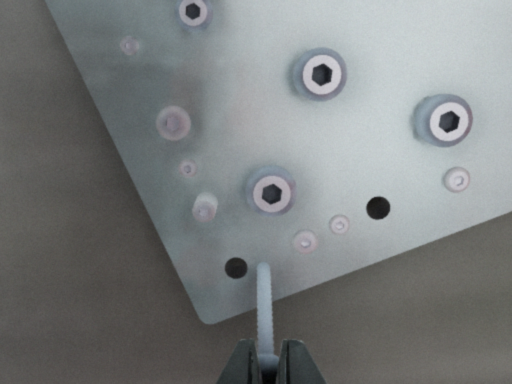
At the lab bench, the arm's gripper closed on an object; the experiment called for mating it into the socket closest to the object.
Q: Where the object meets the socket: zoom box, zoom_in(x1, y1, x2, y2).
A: zoom_in(180, 250, 310, 380)
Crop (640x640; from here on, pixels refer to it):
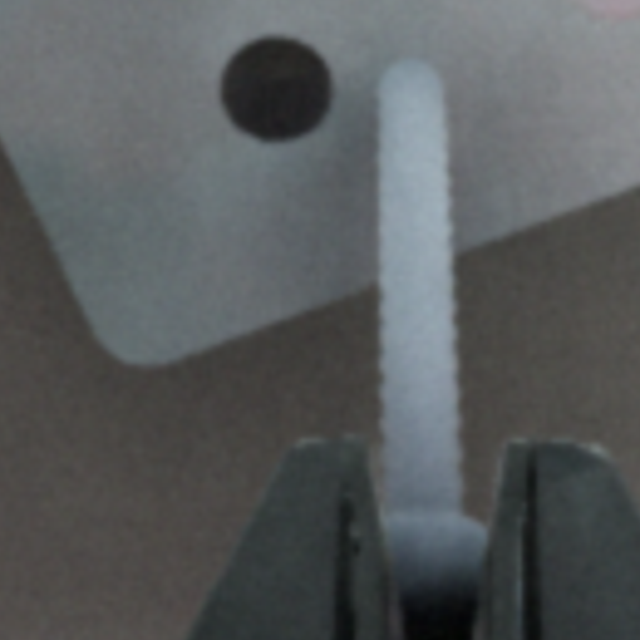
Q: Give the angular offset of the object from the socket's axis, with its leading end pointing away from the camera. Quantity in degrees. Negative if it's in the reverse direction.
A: -13
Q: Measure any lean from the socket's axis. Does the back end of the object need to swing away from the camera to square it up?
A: No
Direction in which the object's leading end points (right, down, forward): [0.00, -0.44, 0.90]
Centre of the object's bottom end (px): [410, 82]
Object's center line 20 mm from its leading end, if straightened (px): [423, 249]
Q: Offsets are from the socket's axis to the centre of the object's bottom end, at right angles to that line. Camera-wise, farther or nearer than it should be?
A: Nearer
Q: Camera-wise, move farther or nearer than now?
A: Farther
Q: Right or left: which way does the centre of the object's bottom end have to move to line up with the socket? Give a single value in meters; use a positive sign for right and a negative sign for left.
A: -0.0071
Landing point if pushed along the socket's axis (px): [410, 73]
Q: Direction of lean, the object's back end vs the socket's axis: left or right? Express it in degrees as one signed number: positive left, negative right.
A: 1
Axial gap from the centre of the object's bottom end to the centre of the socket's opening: 0.0012 m
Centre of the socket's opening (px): [276, 89]
